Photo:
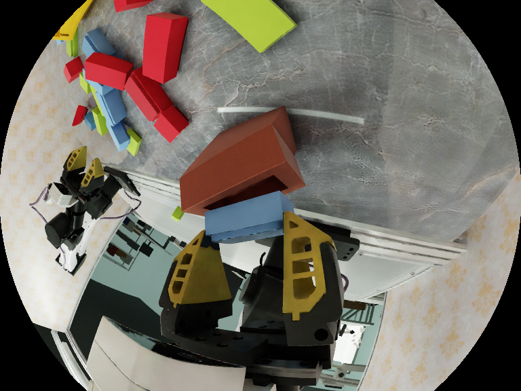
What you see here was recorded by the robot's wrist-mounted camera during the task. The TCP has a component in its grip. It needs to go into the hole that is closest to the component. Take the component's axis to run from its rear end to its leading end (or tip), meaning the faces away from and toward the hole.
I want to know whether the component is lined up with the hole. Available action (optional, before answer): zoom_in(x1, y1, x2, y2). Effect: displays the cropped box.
zoom_in(180, 110, 350, 280)
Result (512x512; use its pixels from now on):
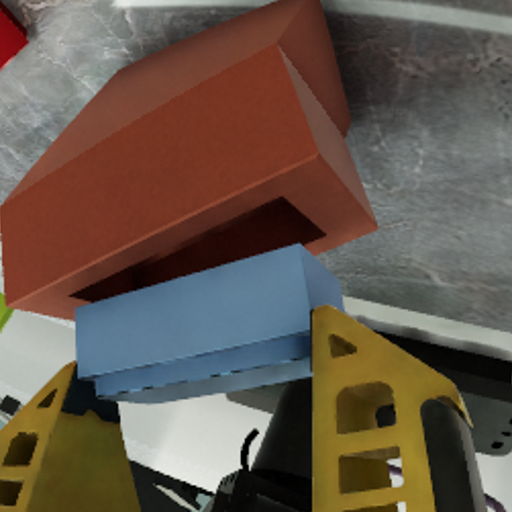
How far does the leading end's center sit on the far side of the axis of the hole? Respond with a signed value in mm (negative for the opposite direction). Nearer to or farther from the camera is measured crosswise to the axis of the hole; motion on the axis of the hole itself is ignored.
0.3
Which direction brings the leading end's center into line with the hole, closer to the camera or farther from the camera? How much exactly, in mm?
0.3 mm closer
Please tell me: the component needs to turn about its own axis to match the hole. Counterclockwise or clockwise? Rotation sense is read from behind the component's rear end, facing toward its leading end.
Counterclockwise
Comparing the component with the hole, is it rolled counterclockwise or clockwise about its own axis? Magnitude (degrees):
1.7° clockwise
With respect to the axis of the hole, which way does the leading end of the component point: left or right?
Right
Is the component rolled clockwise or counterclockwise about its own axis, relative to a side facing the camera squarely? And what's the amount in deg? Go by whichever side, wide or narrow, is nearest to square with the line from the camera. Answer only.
27.5° counterclockwise
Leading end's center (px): [206, 294]
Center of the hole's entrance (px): [197, 265]
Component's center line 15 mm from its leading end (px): [211, 350]
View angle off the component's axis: 71.8°
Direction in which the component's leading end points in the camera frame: [-0.12, -0.92, 0.37]
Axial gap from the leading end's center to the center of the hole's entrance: 8.2 mm
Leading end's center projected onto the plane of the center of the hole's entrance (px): [199, 265]
